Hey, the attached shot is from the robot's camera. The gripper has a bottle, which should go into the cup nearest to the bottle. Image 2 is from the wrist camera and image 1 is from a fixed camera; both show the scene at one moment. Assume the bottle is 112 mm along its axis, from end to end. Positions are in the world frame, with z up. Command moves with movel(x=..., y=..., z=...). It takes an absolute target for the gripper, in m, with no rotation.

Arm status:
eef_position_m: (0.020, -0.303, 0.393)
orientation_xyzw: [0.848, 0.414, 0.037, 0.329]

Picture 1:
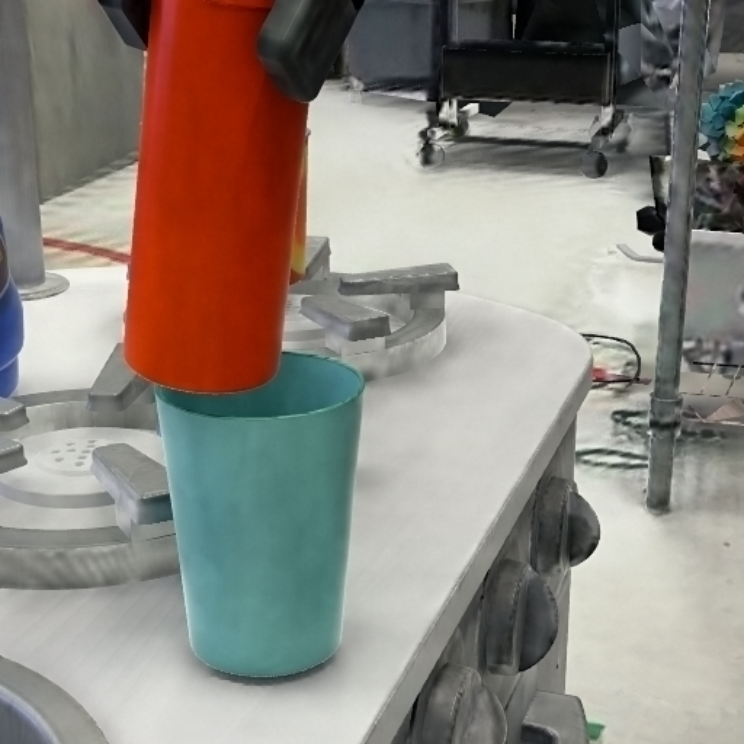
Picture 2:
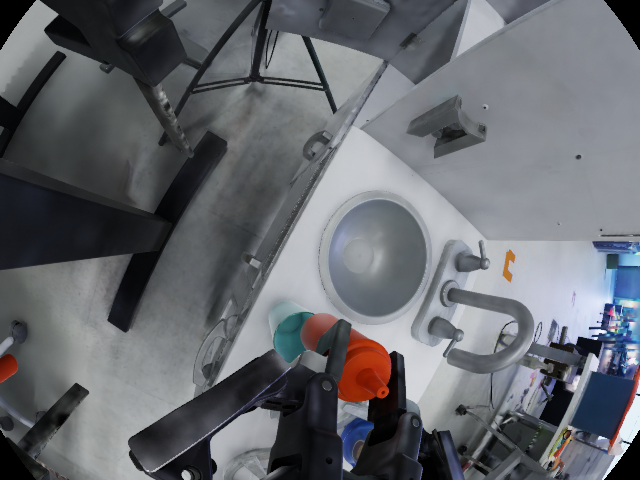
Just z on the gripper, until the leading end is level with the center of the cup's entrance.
movel(x=0.020, y=-0.303, z=0.385)

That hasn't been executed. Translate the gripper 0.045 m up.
movel(x=0.020, y=-0.303, z=0.438)
